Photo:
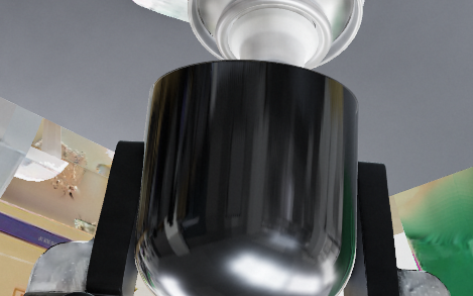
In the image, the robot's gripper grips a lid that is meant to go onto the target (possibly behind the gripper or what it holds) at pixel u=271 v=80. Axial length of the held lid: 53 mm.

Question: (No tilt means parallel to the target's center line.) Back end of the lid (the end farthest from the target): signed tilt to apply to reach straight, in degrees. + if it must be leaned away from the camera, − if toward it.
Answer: -15°
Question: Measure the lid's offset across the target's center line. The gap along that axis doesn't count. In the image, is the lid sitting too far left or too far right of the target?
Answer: Left
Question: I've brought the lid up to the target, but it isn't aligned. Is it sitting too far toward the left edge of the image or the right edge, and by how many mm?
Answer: The left edge, 4 mm
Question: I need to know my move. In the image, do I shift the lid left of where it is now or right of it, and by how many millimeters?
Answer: Right of it, 4 mm
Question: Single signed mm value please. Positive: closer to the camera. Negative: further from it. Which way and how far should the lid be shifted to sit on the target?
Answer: -1
